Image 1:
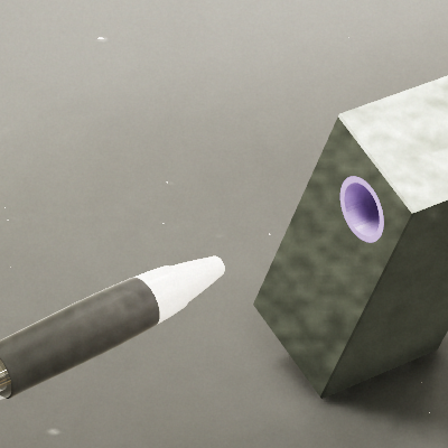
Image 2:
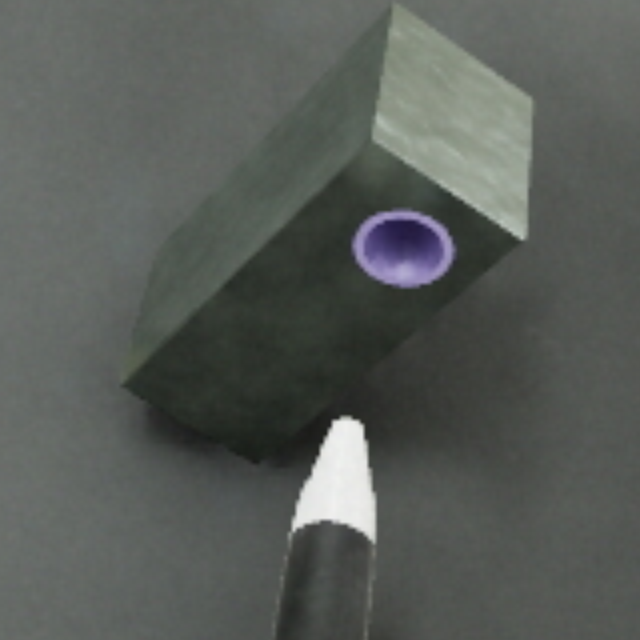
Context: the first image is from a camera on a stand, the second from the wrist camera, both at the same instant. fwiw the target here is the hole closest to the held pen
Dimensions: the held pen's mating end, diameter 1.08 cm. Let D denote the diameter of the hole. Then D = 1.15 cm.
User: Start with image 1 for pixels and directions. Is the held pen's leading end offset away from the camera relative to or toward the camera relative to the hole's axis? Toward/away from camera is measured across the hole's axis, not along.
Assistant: away
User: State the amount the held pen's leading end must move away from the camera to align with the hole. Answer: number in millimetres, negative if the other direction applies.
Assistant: -5.0
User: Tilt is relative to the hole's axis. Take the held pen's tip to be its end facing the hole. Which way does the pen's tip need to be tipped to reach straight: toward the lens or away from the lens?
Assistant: Away from the lens, by 2°.
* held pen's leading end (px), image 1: (219, 264)
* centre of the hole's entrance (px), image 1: (361, 209)
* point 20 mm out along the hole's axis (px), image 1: (284, 238)
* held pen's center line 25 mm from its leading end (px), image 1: (117, 314)
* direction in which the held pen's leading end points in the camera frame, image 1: [0.73, -0.37, 0.58]
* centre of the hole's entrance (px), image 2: (403, 249)
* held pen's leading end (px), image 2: (347, 426)
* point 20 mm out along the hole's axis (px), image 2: (390, 346)
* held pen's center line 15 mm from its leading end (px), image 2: (335, 520)
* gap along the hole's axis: 33.3 mm
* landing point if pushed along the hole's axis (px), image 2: (372, 259)
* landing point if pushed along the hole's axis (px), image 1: (349, 215)
